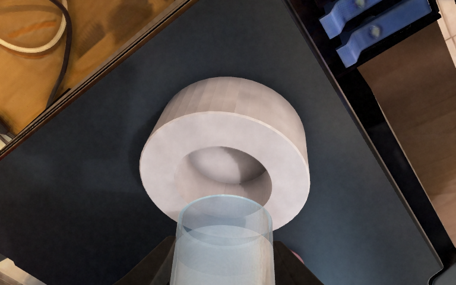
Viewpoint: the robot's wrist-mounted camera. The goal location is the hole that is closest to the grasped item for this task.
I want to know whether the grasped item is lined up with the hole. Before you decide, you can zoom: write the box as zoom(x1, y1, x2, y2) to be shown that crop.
zoom(80, 55, 310, 285)
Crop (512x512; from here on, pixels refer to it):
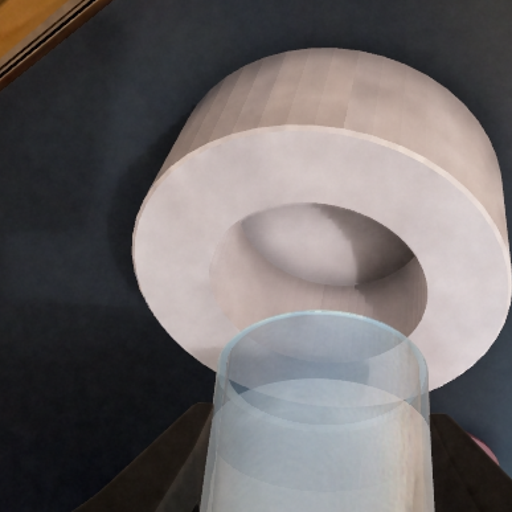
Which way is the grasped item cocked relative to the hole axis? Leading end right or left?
Left
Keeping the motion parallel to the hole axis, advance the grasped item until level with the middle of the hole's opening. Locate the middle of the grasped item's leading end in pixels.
[331, 321]
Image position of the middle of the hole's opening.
[316, 289]
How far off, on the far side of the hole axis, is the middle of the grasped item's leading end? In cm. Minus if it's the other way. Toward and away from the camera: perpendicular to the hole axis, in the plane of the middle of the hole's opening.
0.7
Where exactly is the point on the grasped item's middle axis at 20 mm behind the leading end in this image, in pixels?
[318, 491]
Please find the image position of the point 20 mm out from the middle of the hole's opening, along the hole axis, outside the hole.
[298, 381]
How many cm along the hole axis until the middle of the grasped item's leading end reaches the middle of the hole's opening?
1.2 cm
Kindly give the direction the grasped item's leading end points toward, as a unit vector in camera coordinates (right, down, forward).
[0.02, -0.67, 0.74]
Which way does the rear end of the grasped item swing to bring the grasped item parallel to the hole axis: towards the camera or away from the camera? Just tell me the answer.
Towards
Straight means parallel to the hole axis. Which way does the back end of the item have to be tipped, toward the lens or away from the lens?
Toward the lens
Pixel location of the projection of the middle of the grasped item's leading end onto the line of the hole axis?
[306, 342]
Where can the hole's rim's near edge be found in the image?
[331, 204]
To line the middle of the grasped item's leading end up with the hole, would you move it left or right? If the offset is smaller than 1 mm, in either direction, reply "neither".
Left
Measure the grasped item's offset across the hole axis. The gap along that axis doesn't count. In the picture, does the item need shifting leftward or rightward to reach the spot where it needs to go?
It needs shifting leftward.
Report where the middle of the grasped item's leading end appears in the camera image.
[322, 374]
